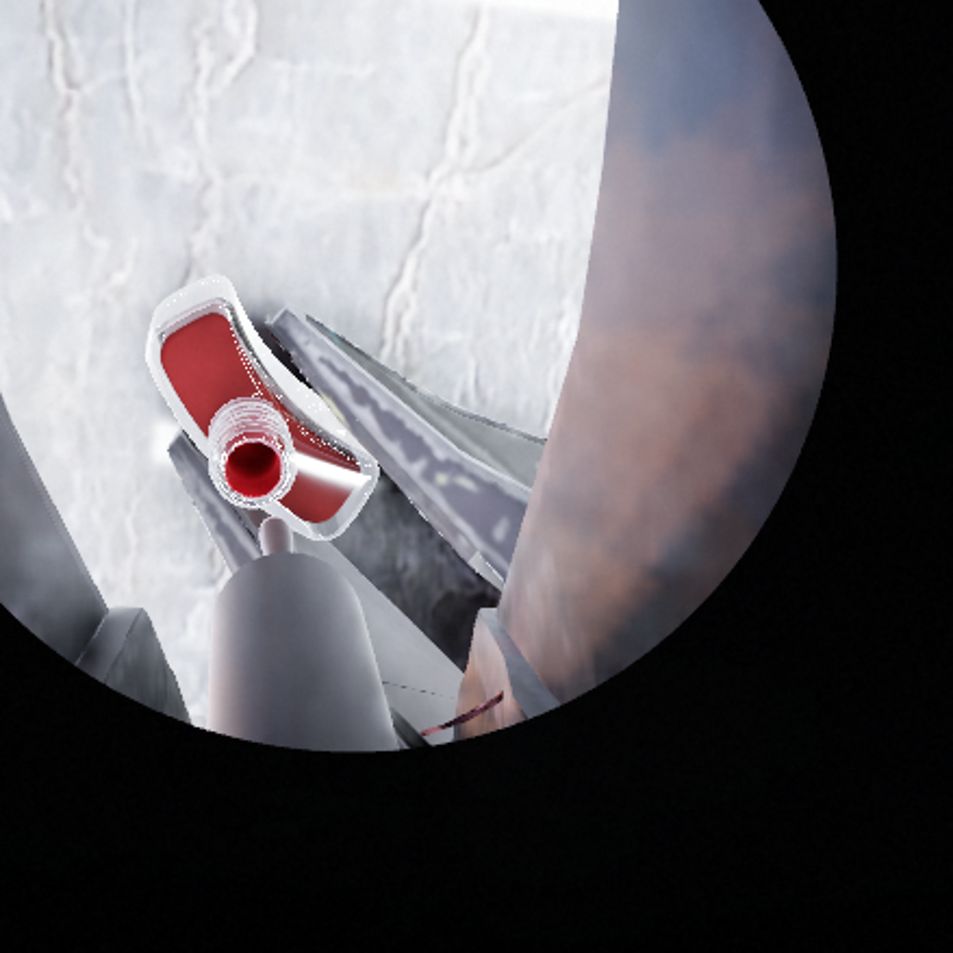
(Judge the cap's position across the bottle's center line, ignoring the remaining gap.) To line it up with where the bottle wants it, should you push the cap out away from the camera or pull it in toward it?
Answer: Pull in

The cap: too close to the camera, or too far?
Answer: Too far

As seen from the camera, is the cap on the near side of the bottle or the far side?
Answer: far

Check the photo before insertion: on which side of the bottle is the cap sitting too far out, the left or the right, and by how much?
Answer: The right, 2.2 mm

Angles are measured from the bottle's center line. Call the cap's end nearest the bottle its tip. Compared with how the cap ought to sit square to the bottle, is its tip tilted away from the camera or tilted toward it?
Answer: Away from the camera

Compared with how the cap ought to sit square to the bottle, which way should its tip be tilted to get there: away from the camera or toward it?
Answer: Toward it

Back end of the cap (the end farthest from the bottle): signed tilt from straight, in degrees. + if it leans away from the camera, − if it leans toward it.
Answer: -2°
